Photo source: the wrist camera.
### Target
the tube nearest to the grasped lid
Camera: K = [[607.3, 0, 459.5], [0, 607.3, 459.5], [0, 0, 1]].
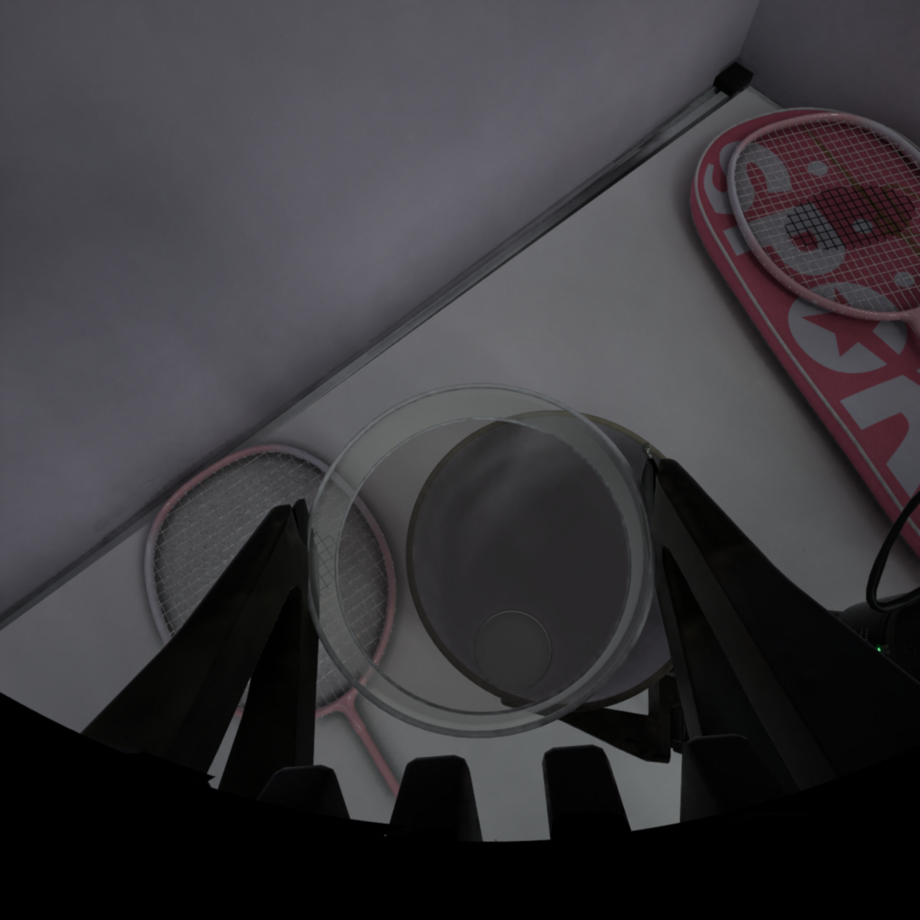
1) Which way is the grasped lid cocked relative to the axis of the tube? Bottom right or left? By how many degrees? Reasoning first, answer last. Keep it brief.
Bottom at (479, 555)
10 mm back along its center line: (475, 547)
If it were straight, that would be at (477, 545)
The difference has a component of 2.5 px left
At about 5.23 px/mm, that's 2.5 / 5.23 = 0.5 mm
Its rear end leans asin(0.5 / 10) = 3° that way, so its bottom points right
=> right, 3°
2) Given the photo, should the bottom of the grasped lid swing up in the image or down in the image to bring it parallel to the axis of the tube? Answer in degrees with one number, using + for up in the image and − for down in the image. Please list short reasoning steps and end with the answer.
Bottom at (479, 555)
10 mm back along its center line: (475, 547)
If it were straight, that would be at (477, 545)
The difference has a component of 2.2 px down in the image
At about 5.16 px/mm, that's 2.2 / 5.16 = 0.4 mm
Its rear end leans asin(0.4 / 10) = 2° that way, so its bottom points up in the image
=> -2
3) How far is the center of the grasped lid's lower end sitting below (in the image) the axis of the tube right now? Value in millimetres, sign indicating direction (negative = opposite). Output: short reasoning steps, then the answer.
Bottom at (479, 555), tube at (556, 547)
Gap along the axis ≈ 4.6 mm
Pushed straight in, it lands at (480, 559)
Its miss has a component of 11.1 px down in the image
Scale that way ≈ 4.64 px/mm
Offset = 11.1 / 4.64 = 2.4 mm
=> 2.4
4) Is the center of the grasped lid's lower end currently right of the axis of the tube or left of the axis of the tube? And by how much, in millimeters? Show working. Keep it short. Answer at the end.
Bottom at (479, 555), tube at (556, 547)
Gap along the axis ≈ 4.6 mm
Pushed straight in, it lands at (480, 559)
Its miss has a component of 76.6 px left
Scale that way ≈ 4.7 px/mm
Offset = 76.6 / 4.7 = 16.3 mm
=> left, 16.3 mm
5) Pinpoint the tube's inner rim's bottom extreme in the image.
(565, 705)
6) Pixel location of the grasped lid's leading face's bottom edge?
(481, 716)
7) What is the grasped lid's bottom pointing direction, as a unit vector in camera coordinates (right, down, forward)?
[0.11, 0.31, 0.95]
